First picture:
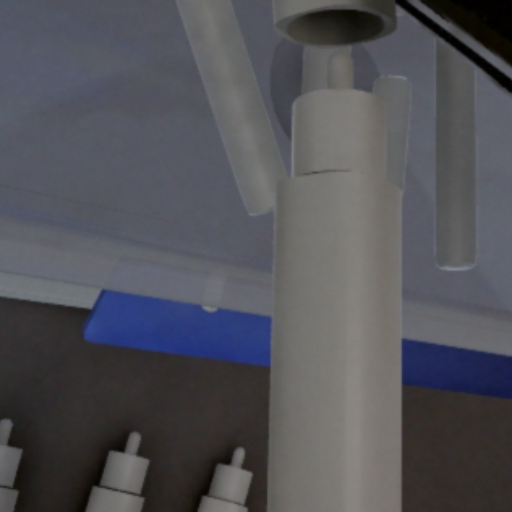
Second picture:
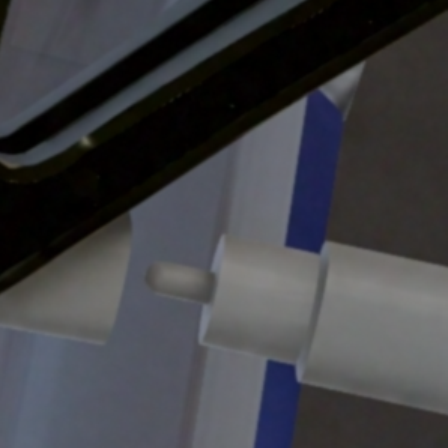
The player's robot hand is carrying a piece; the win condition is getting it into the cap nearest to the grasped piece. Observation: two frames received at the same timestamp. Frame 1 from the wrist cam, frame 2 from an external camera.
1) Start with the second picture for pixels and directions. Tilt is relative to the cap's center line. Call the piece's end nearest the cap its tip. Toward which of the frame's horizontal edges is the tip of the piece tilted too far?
Toward the top edge
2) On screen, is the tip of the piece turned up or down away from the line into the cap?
up
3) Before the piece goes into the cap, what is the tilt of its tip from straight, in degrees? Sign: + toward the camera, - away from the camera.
-6.5°
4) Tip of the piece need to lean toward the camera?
Yes
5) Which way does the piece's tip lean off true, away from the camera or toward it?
Away
